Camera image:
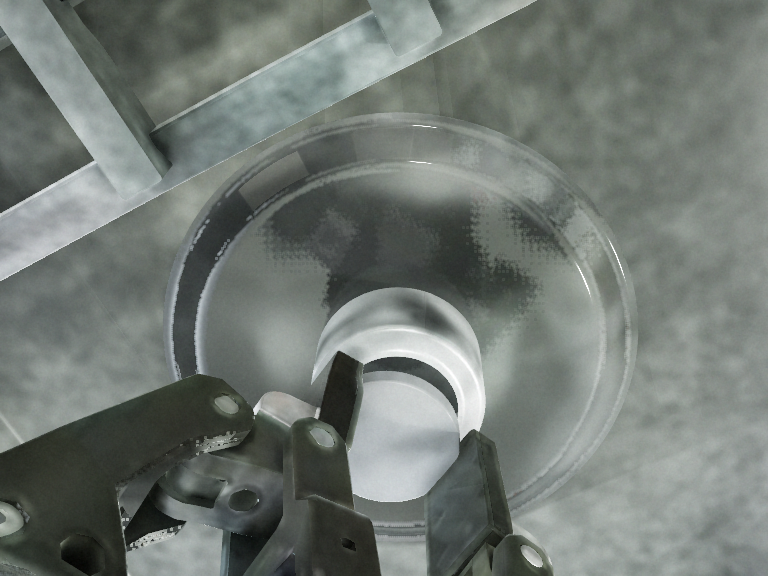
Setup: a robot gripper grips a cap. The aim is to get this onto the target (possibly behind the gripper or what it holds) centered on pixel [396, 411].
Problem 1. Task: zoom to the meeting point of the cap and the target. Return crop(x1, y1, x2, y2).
crop(260, 326, 510, 576)
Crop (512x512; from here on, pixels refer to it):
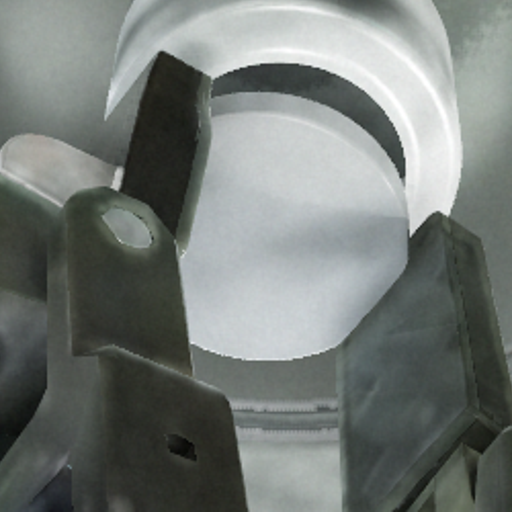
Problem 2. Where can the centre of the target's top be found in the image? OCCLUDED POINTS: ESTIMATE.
[278, 174]
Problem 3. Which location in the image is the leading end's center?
[263, 215]
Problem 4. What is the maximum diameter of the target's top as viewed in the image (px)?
268
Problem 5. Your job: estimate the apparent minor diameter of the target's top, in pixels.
230
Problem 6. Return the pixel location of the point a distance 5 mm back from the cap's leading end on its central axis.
[260, 239]
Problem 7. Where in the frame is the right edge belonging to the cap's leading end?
[408, 225]
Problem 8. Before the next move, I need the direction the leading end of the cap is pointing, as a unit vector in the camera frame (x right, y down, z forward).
[0.06, -0.40, 0.92]
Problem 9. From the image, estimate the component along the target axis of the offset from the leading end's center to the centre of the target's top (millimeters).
5.3
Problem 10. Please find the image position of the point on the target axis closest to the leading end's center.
[277, 198]
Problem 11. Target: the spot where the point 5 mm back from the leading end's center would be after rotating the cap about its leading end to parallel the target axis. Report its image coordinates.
[261, 238]
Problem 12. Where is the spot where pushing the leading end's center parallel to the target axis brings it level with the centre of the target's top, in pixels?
[264, 191]
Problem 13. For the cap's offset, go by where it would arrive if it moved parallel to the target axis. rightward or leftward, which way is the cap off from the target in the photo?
leftward
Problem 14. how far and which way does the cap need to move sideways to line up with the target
1.6 mm right
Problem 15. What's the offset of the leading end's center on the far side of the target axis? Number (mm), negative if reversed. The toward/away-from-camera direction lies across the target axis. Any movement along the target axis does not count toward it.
2.5
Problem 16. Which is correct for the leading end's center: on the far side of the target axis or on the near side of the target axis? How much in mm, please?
2.5 mm to the far side
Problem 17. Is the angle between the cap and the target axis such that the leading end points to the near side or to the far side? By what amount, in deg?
1.3° to the near side
